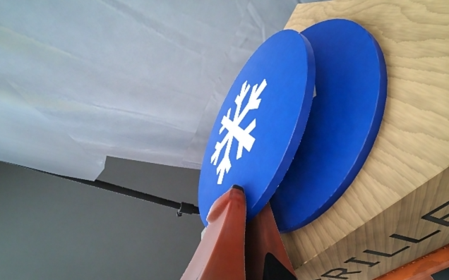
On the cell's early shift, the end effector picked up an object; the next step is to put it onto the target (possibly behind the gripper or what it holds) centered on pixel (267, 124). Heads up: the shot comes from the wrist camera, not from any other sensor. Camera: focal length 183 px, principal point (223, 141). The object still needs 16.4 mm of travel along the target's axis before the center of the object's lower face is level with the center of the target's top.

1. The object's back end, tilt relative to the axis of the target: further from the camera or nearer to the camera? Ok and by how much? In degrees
further, 1 degree
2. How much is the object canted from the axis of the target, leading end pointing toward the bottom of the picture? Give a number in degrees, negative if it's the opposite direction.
1
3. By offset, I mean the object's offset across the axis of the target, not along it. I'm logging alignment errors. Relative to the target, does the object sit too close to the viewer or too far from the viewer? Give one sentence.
It sits too far from the viewer.
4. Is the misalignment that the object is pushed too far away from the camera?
Yes
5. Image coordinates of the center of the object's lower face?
(238, 130)
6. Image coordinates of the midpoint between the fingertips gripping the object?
(242, 200)
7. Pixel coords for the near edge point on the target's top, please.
(361, 151)
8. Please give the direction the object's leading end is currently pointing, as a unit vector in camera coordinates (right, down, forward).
[0.90, 0.33, 0.28]
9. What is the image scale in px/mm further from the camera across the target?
0.6
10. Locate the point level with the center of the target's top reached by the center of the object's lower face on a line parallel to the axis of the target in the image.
(256, 137)
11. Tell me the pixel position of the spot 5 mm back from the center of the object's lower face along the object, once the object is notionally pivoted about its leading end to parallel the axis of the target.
(233, 128)
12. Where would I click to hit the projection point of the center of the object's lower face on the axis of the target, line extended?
(249, 117)
